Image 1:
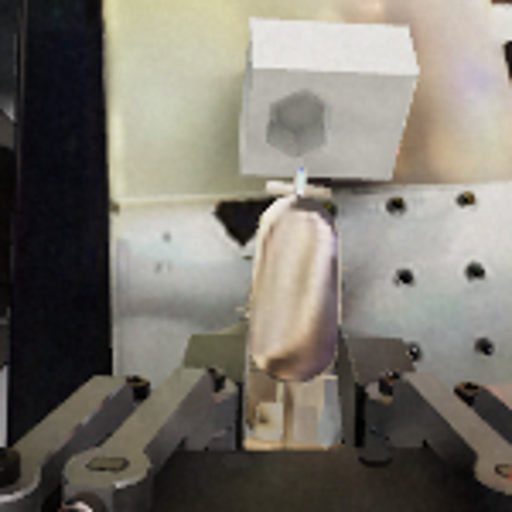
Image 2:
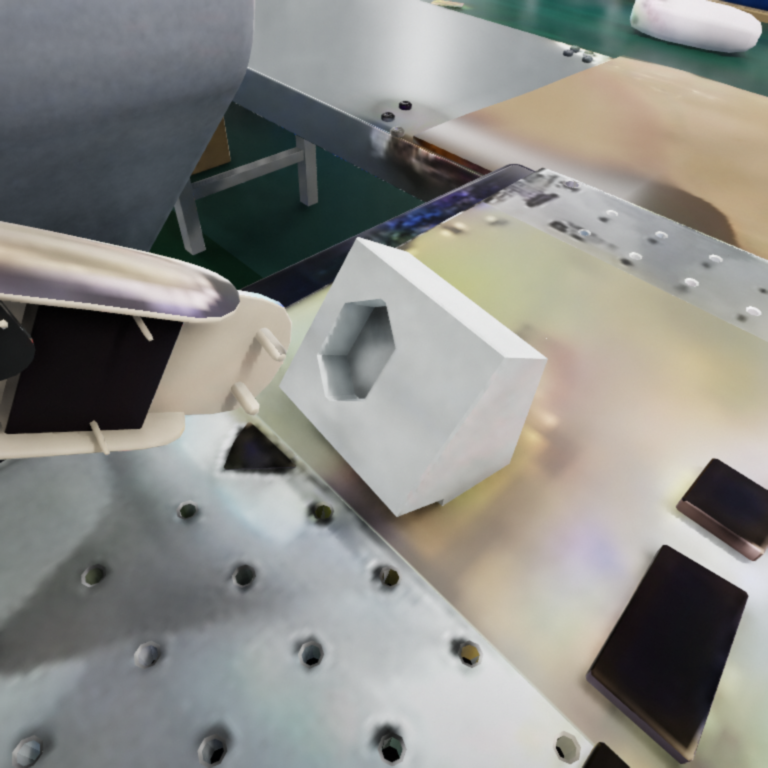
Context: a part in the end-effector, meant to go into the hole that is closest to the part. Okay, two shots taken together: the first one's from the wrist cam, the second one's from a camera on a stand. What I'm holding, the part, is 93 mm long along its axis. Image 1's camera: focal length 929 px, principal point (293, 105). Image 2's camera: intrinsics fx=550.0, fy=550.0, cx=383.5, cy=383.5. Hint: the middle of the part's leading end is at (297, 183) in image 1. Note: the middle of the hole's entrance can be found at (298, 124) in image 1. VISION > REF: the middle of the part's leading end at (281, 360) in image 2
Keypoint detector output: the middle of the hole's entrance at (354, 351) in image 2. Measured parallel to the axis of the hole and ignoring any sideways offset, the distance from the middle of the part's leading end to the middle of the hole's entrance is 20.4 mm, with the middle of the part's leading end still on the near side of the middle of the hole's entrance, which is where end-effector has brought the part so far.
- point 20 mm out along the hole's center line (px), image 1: (303, 173)
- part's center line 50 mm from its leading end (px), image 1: (289, 331)
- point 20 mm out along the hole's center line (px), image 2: (294, 349)
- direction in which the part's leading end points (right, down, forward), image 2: [0.66, 0.02, 0.75]
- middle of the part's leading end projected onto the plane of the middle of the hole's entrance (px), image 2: (343, 361)
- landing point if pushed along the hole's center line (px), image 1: (292, 133)

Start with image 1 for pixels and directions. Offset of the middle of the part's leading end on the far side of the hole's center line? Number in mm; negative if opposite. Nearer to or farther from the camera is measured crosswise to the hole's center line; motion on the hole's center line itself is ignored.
3.6

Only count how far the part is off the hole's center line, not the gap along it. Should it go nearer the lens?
Yes

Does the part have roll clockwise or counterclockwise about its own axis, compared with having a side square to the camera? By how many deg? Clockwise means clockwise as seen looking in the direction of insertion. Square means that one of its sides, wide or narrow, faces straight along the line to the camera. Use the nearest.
clockwise, 4.5°

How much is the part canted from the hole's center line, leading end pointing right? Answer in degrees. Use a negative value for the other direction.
5.8

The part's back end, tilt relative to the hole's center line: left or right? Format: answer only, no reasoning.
left

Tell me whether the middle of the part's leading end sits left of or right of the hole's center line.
left

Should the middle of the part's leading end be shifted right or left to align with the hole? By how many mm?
right, 2.1 mm

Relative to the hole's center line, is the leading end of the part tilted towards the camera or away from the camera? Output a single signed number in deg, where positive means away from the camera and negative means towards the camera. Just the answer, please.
0.0
